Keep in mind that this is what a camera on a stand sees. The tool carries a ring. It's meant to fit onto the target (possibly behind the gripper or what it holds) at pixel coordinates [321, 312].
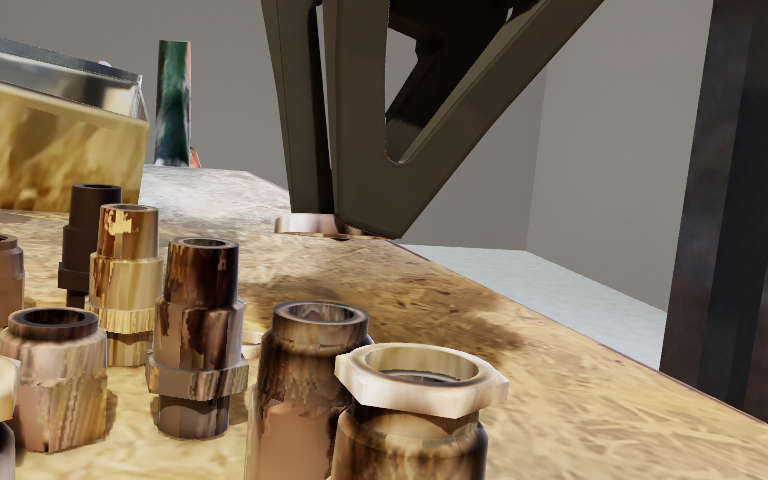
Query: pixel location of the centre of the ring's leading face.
[337, 236]

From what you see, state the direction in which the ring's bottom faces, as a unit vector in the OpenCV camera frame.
[-0.05, 1.00, -0.04]

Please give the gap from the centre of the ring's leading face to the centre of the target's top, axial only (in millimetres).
16.5 mm

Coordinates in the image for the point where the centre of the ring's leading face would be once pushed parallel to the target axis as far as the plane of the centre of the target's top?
[330, 308]

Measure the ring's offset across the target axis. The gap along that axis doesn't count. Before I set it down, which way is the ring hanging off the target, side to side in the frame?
Right

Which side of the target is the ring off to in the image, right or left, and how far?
Right, 2.1 mm

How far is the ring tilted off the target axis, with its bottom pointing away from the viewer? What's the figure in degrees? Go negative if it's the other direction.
-11

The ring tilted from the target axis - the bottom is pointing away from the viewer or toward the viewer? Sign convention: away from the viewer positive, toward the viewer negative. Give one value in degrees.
-11

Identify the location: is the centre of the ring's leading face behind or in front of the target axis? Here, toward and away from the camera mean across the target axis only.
behind

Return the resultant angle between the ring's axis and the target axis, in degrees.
11°
